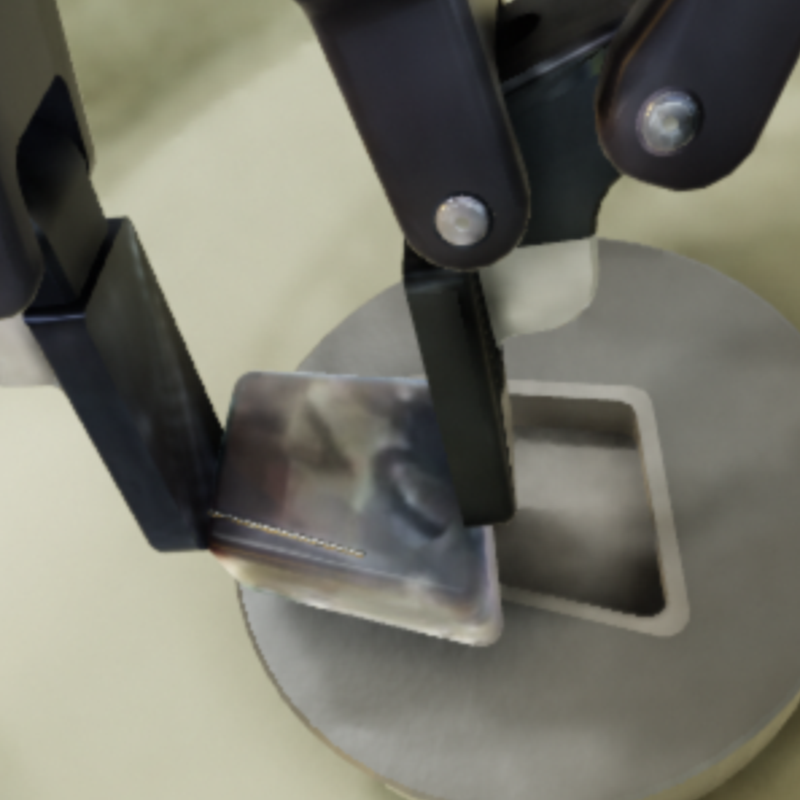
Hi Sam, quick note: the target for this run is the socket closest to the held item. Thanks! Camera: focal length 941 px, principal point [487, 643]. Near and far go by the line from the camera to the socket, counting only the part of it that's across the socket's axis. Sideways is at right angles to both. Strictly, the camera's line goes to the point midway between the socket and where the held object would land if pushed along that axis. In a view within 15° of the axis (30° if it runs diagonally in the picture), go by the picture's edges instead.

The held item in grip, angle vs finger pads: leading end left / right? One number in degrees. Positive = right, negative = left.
+2

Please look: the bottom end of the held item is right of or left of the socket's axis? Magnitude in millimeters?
Left, 23.1 mm

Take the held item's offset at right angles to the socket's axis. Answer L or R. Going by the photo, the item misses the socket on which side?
L

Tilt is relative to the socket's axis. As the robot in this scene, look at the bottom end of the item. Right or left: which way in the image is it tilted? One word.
left

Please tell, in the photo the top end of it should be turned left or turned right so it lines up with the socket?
left

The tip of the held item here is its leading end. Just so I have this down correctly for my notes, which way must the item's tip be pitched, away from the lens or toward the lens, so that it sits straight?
Away

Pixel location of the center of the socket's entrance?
[531, 496]

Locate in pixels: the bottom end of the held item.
[379, 530]

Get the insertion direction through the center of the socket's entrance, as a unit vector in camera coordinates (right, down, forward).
[0.17, 0.31, 0.94]

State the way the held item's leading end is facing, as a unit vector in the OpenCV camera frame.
[0.16, 0.36, 0.92]

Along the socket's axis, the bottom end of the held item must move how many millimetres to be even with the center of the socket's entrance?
4.9 mm

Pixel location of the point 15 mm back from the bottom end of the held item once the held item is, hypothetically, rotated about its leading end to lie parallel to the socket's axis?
[348, 484]

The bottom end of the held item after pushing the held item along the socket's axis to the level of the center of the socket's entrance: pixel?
[388, 544]

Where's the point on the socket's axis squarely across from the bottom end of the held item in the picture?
[527, 481]
